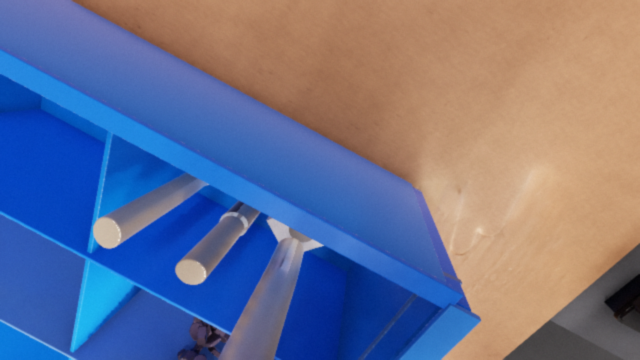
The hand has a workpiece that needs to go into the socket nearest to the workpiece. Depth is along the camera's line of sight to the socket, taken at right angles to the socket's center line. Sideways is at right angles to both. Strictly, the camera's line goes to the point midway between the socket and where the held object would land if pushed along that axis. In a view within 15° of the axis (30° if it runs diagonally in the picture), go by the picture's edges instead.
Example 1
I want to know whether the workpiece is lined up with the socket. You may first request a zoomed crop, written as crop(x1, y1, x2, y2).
crop(210, 180, 370, 340)
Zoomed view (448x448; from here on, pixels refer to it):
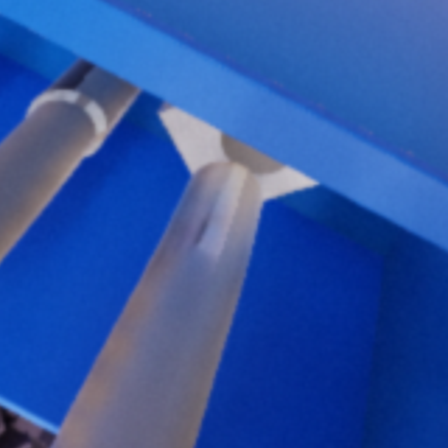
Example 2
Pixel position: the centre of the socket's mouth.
(257, 144)
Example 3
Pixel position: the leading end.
(225, 192)
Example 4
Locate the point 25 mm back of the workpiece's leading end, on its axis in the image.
(206, 240)
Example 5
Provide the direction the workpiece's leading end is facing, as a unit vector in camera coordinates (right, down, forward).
[0.06, -0.18, 0.98]
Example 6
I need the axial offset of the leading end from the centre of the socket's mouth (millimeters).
24.0
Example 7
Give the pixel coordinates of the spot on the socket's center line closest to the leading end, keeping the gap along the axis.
(235, 194)
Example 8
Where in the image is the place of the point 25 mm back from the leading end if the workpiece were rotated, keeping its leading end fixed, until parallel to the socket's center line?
(196, 256)
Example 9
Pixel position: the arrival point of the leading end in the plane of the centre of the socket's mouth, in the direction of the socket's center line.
(248, 142)
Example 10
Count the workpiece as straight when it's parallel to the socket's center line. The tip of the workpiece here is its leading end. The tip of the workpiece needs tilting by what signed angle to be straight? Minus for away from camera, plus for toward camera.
+11°
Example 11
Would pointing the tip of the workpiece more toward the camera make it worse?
No
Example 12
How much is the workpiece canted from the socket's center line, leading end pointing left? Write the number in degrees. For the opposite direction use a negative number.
1
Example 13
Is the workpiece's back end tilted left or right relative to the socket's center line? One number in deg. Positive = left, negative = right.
-1
